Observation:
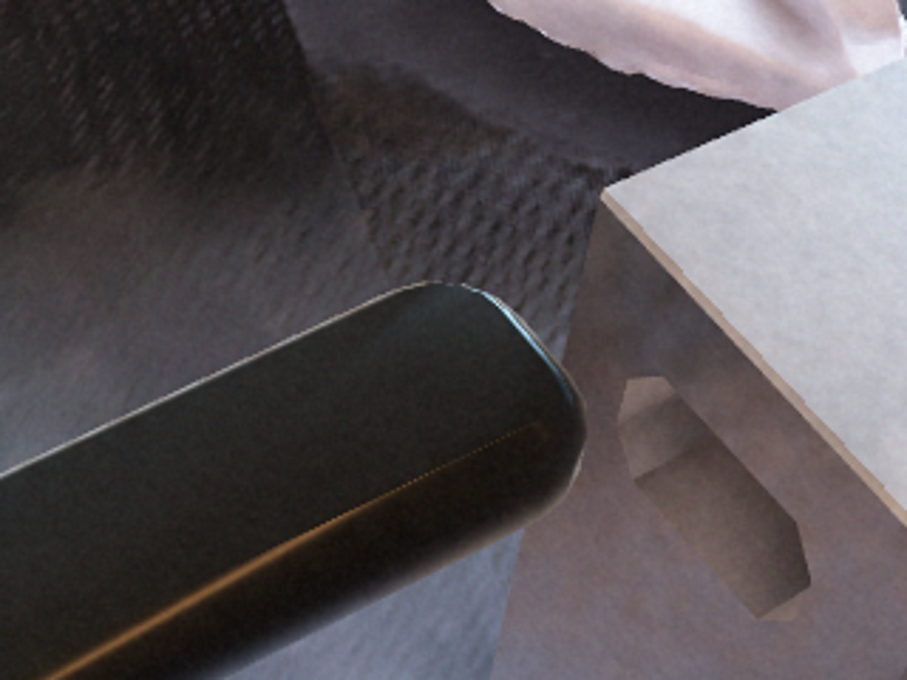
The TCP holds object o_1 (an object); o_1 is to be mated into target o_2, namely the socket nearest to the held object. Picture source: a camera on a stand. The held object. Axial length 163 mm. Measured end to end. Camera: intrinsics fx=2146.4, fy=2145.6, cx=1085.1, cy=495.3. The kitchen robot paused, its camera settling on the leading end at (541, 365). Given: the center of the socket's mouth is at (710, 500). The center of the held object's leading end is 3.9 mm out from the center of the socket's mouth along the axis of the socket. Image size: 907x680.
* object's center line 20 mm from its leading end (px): (274, 494)
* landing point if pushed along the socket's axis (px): (588, 342)
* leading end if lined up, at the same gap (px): (665, 526)
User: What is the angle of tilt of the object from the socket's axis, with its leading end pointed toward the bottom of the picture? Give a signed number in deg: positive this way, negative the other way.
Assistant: 0.4
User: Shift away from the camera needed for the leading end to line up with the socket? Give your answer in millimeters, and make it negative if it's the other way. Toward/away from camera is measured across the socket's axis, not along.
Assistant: -4.3
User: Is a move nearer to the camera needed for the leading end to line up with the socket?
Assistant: yes
